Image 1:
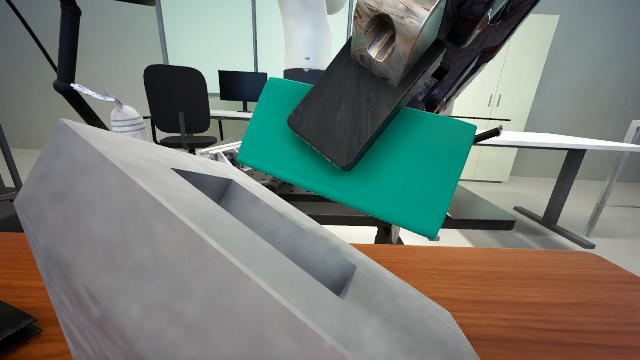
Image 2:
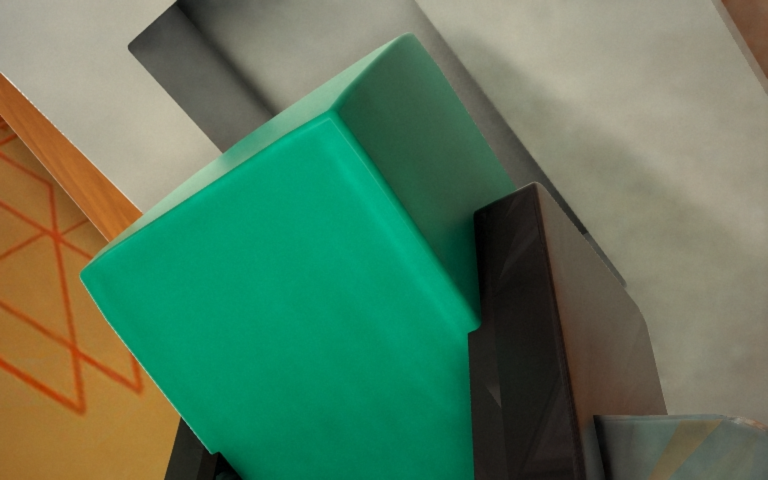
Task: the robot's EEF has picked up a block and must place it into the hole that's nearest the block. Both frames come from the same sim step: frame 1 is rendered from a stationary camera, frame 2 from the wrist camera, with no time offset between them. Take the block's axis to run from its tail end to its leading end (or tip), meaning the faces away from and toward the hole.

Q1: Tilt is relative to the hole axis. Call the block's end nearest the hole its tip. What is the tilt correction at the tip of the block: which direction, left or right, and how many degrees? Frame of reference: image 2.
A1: Left, 8°
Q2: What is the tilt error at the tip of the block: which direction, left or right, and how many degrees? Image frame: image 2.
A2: Right, 8°
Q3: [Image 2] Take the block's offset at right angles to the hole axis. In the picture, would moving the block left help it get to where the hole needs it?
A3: Yes
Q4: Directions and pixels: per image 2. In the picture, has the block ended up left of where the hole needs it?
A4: No
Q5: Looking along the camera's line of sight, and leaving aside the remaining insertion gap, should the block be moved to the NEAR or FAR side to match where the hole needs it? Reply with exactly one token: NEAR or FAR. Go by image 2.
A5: NEAR
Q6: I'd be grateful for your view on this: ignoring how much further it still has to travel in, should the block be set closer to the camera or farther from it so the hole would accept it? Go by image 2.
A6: closer
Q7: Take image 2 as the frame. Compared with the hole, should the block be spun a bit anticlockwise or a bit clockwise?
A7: anticlockwise
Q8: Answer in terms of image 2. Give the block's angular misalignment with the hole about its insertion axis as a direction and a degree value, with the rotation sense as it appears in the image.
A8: clockwise 2 deg
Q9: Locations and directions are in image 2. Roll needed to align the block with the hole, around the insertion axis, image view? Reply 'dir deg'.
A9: ccw 2
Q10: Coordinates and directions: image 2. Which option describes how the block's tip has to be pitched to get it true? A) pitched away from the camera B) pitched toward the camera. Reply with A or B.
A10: B
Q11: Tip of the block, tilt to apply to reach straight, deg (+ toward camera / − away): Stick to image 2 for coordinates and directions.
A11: 7°
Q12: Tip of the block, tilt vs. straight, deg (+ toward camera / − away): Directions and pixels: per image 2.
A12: -7°
